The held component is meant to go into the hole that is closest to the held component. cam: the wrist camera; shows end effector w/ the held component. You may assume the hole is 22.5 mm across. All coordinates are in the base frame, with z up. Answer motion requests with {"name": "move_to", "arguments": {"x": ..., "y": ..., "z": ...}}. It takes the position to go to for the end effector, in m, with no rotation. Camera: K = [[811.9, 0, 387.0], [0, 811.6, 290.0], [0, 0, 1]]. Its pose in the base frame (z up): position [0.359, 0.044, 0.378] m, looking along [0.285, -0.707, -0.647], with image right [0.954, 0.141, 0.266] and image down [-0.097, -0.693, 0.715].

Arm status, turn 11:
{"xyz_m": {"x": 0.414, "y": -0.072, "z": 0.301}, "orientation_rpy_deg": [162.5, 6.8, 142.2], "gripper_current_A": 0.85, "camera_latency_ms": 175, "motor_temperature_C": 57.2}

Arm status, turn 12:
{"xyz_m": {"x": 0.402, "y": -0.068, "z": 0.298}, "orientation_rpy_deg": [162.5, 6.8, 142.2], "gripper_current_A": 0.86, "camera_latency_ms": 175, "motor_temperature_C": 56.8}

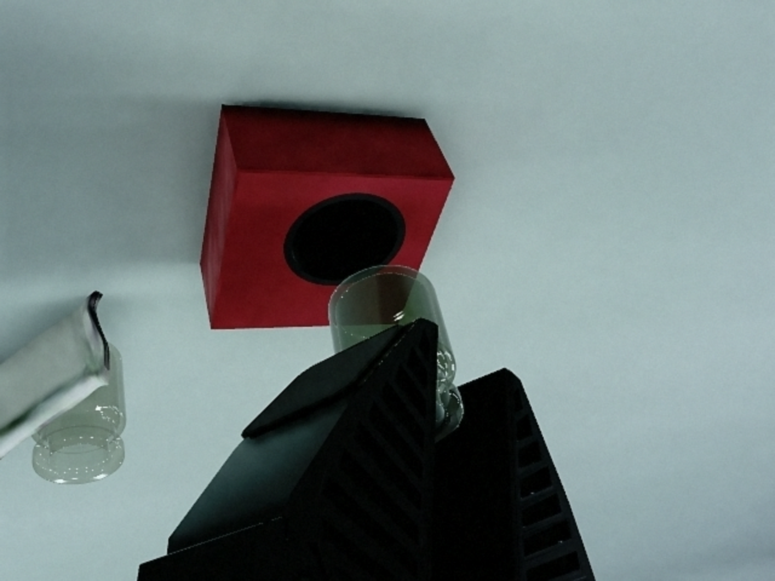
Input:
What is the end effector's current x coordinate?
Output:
0.402 m
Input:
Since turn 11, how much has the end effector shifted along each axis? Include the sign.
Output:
{"x": -0.012, "y": 0.004, "z": -0.003}
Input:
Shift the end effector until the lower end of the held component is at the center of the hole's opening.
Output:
{"name": "move_to", "arguments": {"x": 0.398, "y": -0.066, "z": 0.282}}
